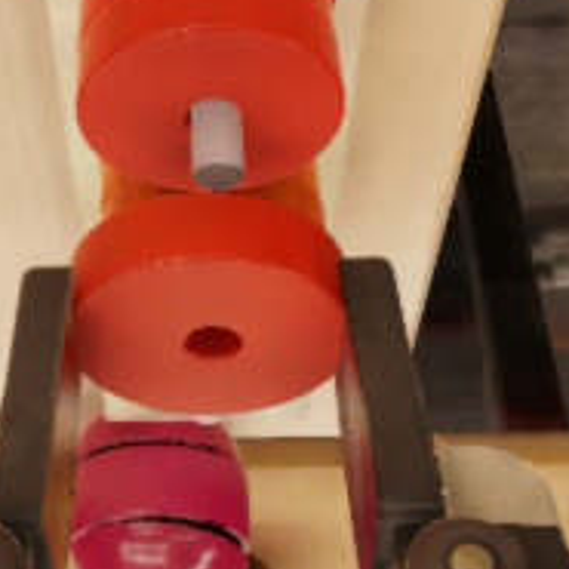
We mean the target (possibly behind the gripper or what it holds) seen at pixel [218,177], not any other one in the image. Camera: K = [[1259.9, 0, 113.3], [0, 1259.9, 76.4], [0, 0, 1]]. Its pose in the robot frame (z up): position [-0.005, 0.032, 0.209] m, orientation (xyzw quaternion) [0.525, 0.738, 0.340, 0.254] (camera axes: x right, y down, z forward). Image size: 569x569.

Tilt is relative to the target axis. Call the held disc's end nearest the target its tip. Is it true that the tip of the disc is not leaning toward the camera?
Yes
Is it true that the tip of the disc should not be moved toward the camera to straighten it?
No
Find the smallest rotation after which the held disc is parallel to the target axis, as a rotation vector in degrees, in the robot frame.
[-2, 4, 0]
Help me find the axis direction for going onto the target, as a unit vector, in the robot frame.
[0.00, 0.00, -1.00]
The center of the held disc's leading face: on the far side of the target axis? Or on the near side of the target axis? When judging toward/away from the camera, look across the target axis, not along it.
Far side
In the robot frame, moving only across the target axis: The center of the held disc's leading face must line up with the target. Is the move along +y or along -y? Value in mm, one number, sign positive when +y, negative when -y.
-2.0
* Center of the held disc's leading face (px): [207, 277]
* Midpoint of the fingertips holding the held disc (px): [207, 300]
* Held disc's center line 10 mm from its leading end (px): [208, 342]
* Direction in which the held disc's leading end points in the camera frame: [0.04, -0.72, 0.70]
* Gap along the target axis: 9.2 mm
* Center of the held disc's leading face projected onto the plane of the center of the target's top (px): [205, 219]
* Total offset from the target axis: 10.0 mm
